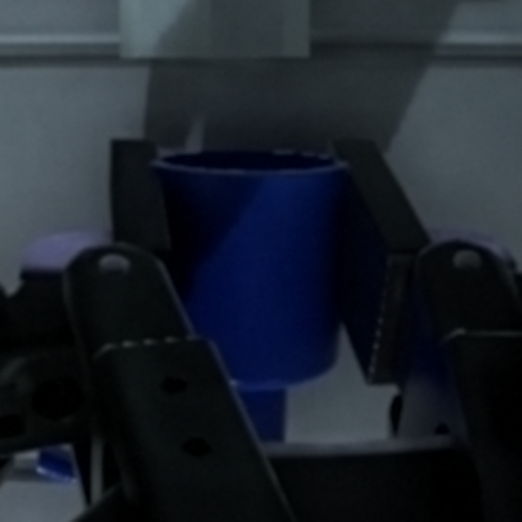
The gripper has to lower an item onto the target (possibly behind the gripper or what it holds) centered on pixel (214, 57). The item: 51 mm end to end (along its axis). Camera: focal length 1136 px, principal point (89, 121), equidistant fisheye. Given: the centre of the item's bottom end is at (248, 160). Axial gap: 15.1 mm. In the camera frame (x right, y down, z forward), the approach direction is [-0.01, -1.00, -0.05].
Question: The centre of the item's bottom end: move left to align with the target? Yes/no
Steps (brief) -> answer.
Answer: Leading end at (248, 160), target at (214, 57)
Gap along the axis ≈ 15.1 mm
Pushed straight on, it lands at (248, 57)
Its miss has a component of 33.7 px right
Scale that way ≈ 7.13 px/mm
Offset = 33.7 / 7.13 = 4.7 mm
Final answer: Yes

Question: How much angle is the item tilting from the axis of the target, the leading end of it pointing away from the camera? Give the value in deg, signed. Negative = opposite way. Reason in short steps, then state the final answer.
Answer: Leading end at (248, 160)
30 mm back along its center line: (243, 356)
If it were straight, that would be at (246, 357)
The difference has a component of 1.4 px farther from the camera
At about 1.67 px/mm, that's 1.4 / 1.67 = 0.8 mm
Its back end leans asin(0.8 / 30) = 2° that way, so its leading end points closer to the camera
Final answer: -2

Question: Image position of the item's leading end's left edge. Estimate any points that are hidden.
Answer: (145, 158)

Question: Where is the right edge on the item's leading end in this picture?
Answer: (351, 161)

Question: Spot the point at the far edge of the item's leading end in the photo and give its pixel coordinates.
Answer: (247, 149)

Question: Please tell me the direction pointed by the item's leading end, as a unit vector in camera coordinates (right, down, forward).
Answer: [0.00, -1.00, -0.08]

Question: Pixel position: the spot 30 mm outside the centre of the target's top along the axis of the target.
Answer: (214, 280)

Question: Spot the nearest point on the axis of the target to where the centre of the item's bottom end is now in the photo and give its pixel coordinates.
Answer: (214, 171)
